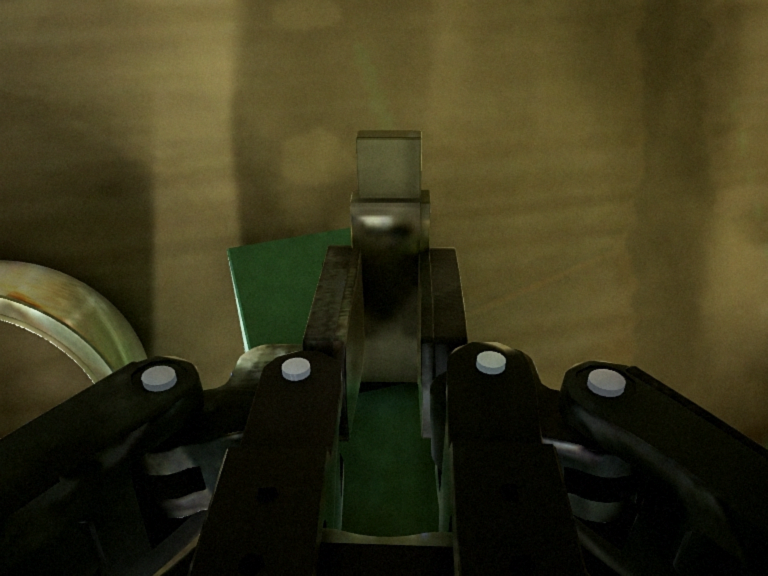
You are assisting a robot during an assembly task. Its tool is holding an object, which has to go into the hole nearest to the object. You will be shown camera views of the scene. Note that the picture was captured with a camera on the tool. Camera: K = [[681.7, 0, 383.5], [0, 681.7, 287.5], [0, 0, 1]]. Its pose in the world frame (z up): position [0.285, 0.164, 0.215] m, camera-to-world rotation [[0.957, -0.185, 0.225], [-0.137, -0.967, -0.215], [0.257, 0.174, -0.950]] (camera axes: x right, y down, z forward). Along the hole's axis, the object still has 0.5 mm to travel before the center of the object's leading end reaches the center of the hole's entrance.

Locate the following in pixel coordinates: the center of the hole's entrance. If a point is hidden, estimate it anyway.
(384, 374)
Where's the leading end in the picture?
(391, 374)
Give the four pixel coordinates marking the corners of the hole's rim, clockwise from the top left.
(343, 369), (412, 354), (424, 379), (353, 395)
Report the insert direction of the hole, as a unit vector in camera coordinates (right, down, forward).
[0.01, 0.79, 0.61]
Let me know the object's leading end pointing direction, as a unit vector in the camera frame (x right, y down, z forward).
[0.01, 0.85, 0.52]
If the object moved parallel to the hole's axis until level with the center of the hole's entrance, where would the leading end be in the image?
(391, 376)
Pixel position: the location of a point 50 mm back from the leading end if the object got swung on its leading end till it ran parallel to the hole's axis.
(391, 178)
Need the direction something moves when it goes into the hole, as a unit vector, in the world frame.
[0.00, -0.90, -0.44]
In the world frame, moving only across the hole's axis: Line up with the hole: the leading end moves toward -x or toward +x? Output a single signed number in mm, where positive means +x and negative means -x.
-1.6
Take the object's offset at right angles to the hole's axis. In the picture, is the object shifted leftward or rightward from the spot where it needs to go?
It's shifted rightward.
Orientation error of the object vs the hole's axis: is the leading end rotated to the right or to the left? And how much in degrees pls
0°
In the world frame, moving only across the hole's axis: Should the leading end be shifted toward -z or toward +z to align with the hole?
-z
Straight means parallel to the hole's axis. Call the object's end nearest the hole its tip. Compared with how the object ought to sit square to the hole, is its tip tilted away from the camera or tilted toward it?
Toward it
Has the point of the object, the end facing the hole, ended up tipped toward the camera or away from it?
Toward the camera
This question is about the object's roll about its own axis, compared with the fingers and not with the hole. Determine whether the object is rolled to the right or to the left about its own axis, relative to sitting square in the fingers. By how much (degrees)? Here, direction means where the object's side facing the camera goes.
left, 1°
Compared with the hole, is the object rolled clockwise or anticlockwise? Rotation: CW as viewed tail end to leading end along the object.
clockwise
